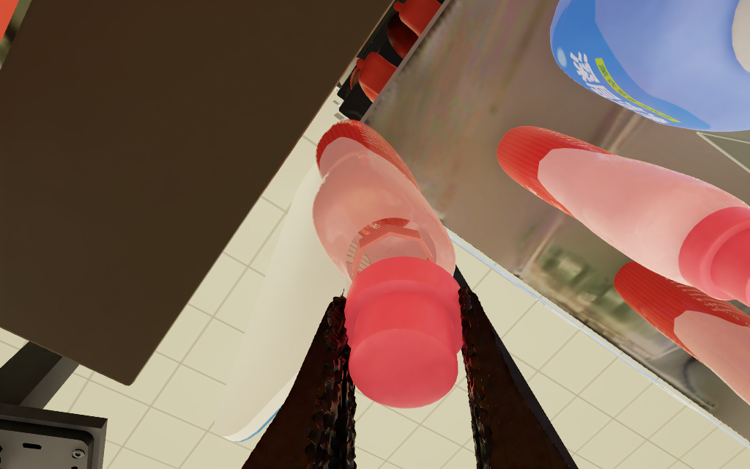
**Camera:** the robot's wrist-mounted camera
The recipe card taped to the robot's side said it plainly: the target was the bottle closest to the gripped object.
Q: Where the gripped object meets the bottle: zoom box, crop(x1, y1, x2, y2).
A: crop(320, 170, 550, 400)
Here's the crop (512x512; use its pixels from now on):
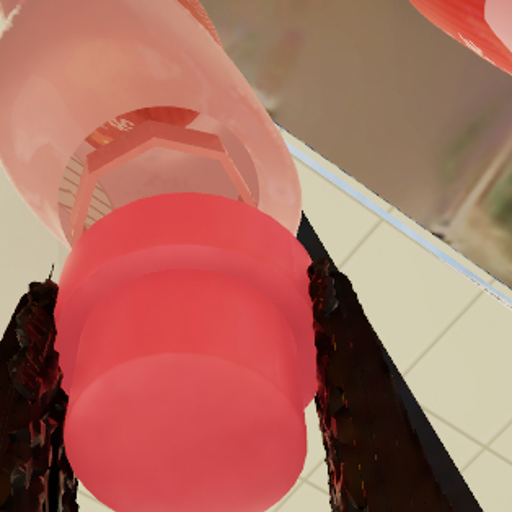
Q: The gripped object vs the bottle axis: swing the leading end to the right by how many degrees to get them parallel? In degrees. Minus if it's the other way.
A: -10.7
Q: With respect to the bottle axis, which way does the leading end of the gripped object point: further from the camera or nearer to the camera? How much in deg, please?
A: 2.8° nearer
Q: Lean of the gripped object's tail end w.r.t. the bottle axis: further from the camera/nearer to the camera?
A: Further
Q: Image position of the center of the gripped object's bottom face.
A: (188, 306)
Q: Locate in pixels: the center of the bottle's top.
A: (165, 223)
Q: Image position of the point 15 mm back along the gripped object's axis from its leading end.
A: (186, 379)
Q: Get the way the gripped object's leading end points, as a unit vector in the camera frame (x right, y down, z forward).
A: [0.08, -0.46, 0.88]
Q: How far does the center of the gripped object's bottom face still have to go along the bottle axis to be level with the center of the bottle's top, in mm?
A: 25.6 mm
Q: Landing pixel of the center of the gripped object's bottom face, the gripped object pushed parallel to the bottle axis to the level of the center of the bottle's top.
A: (164, 223)
